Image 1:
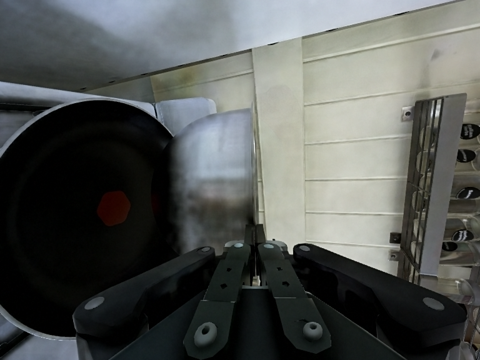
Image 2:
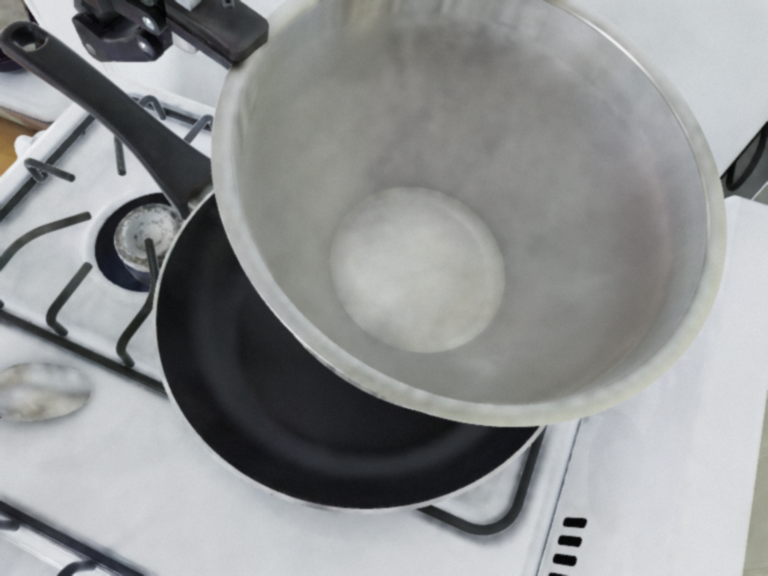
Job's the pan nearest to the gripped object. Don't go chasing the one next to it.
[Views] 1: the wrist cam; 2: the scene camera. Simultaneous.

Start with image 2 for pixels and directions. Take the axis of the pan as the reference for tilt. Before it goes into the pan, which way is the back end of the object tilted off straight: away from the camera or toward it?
The back end is tilted 7° toward the camera.
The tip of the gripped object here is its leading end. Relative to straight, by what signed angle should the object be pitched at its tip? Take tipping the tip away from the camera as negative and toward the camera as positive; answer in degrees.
+7°
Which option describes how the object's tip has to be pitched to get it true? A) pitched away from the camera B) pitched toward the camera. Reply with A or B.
B
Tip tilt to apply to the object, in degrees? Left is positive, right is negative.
-10°
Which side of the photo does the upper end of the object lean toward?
The right.
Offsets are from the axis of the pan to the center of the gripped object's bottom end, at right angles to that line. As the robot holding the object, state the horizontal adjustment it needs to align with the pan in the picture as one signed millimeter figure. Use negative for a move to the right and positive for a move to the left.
+29.7 mm
